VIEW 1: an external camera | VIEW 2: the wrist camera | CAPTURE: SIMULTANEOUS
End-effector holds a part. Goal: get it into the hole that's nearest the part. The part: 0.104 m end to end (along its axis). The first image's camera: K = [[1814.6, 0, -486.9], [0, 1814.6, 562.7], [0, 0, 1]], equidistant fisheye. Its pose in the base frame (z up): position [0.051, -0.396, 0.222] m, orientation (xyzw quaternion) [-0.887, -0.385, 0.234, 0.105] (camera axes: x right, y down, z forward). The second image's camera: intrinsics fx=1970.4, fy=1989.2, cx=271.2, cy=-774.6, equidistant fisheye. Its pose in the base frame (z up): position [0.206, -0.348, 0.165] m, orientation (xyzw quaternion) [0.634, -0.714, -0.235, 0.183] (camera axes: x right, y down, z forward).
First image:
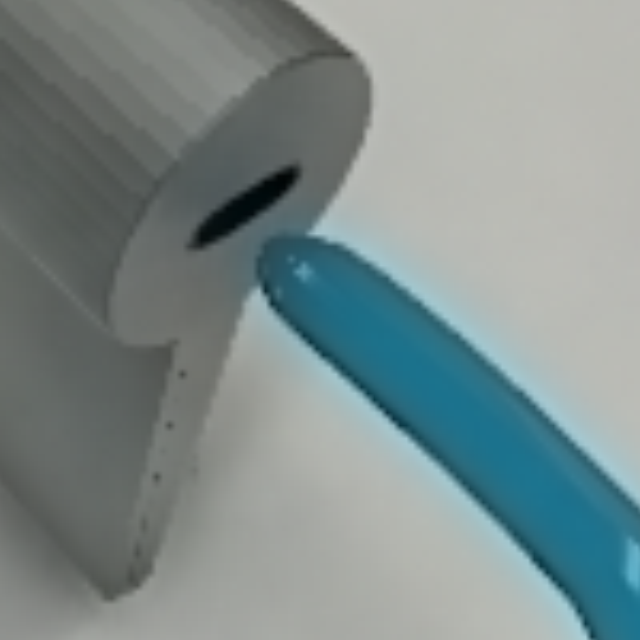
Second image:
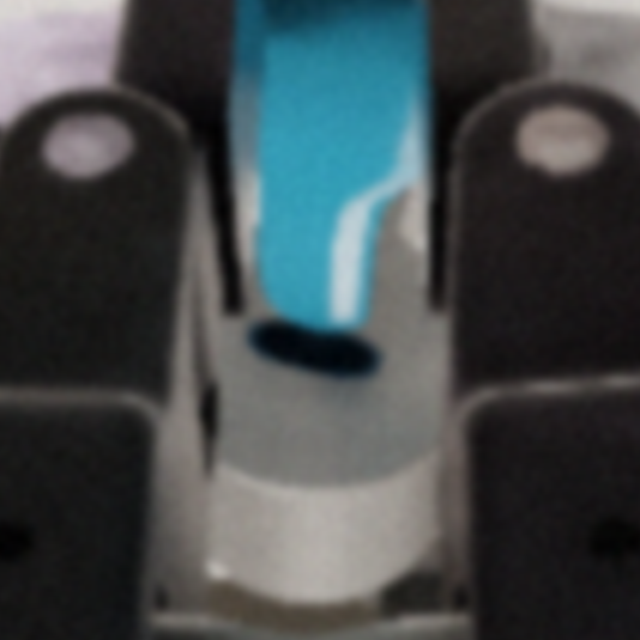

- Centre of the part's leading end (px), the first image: (271, 243)
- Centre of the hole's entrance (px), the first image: (246, 206)
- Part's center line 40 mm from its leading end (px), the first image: (575, 521)
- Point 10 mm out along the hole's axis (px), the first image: (319, 275)
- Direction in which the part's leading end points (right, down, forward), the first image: [-0.45, -0.66, 0.60]
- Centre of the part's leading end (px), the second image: (316, 321)
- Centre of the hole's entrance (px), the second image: (313, 348)
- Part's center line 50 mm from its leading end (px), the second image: (322, 165)
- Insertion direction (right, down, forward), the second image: [0.02, 0.82, 0.57]
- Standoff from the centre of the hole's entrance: 4 mm
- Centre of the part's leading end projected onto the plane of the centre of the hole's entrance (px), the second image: (316, 334)
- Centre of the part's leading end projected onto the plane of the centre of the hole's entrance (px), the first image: (244, 218)

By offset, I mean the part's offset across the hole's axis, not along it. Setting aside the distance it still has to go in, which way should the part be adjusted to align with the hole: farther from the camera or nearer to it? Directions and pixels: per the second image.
Nearer

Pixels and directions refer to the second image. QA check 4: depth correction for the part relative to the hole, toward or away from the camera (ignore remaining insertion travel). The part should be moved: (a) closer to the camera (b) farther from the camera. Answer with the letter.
a

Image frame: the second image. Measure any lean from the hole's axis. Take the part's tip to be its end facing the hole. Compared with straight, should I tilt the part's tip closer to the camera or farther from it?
Closer to the camera.

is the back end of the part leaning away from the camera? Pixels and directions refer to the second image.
no
